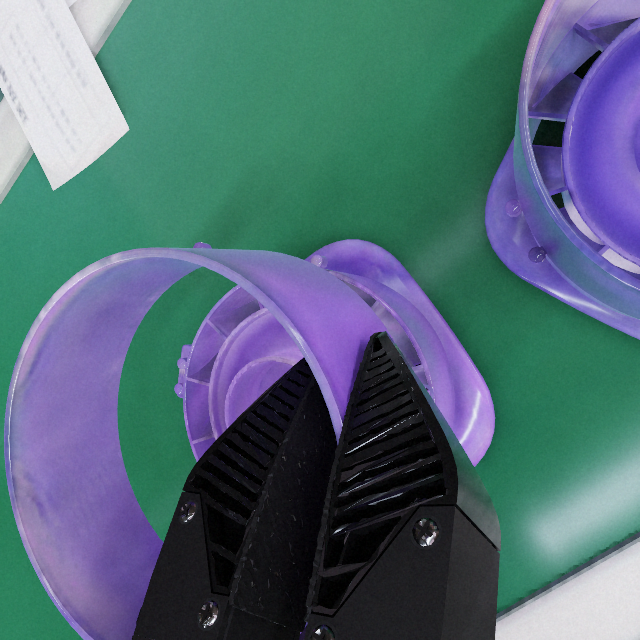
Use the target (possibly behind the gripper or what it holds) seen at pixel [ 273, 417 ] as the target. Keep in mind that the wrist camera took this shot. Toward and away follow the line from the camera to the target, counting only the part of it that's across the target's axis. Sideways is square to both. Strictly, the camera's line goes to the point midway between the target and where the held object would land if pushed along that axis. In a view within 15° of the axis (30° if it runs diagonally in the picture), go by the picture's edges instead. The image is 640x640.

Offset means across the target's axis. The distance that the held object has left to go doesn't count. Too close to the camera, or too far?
Too close.
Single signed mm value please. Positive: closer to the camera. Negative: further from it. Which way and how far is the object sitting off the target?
6
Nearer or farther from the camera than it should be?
nearer
